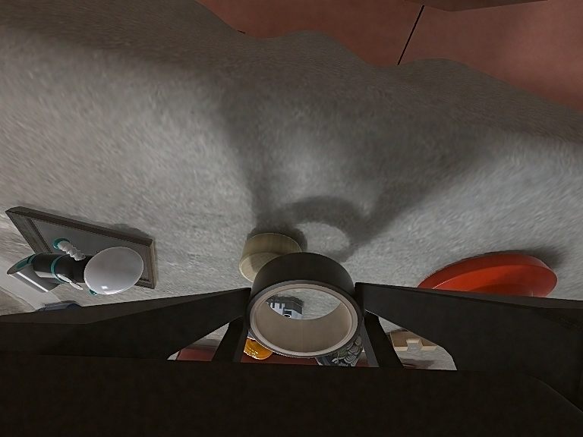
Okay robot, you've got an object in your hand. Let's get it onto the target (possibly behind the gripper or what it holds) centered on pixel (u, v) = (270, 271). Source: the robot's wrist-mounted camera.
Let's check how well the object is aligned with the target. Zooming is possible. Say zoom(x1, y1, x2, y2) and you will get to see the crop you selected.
zoom(210, 180, 430, 400)
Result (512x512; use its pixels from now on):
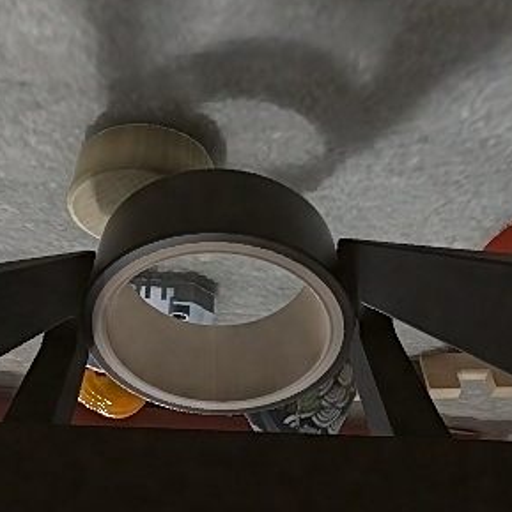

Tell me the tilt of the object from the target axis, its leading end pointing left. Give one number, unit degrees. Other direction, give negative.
-1

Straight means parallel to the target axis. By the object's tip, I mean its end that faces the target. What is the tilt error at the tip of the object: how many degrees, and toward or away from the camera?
15° away from the camera

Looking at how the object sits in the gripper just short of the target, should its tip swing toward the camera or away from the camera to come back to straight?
Its tip should swing 15° toward the camera.

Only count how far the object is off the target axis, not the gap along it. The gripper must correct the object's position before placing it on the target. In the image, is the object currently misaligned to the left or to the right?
To the right

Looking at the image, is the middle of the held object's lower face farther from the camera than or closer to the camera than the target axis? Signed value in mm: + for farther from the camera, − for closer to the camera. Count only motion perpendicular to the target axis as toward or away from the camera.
+3.5

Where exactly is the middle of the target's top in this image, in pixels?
(140, 213)

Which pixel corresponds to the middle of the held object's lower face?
(215, 262)

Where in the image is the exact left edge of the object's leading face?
(100, 253)

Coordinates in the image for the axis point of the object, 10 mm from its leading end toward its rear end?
(216, 302)

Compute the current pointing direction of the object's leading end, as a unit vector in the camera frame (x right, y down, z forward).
[0.05, -0.45, 0.89]

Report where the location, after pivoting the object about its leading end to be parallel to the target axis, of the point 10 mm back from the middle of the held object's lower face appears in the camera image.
(216, 310)

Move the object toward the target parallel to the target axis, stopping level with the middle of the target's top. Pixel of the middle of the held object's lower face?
(215, 226)

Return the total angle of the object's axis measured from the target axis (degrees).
15
